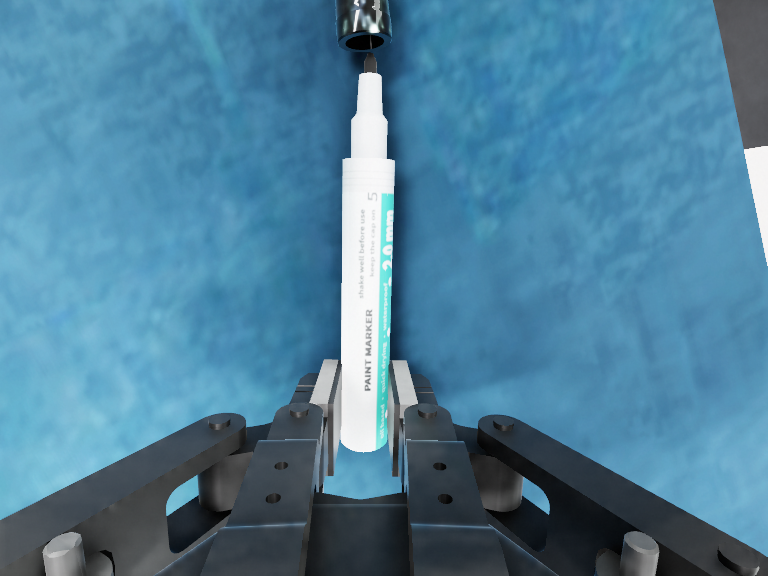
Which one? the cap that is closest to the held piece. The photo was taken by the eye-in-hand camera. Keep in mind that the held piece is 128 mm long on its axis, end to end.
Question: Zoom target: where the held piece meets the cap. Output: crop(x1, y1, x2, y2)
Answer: crop(320, 10, 450, 140)
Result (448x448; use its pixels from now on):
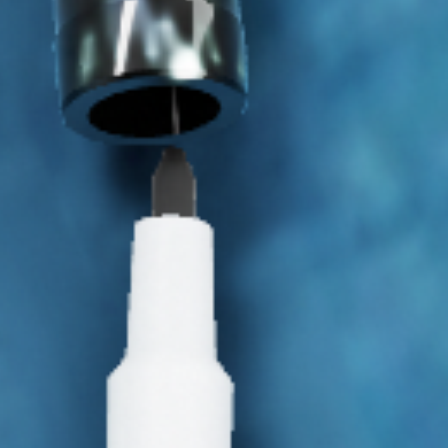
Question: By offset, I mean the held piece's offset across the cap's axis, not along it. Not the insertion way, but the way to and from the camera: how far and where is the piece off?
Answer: 1.8 mm too far from the camera
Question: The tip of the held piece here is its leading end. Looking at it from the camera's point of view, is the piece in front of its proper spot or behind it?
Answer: behind
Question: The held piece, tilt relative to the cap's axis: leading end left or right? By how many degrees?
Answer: Right, 6°
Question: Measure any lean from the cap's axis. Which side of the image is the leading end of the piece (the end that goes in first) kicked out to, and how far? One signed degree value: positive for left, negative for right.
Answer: -6°
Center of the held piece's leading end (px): [174, 148]
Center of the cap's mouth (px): [154, 112]
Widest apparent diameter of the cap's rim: 133 px
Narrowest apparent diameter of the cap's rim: 51 px
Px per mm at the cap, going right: 11.5
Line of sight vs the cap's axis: 71°
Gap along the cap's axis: 2.4 mm
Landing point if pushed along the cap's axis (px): [172, 119]
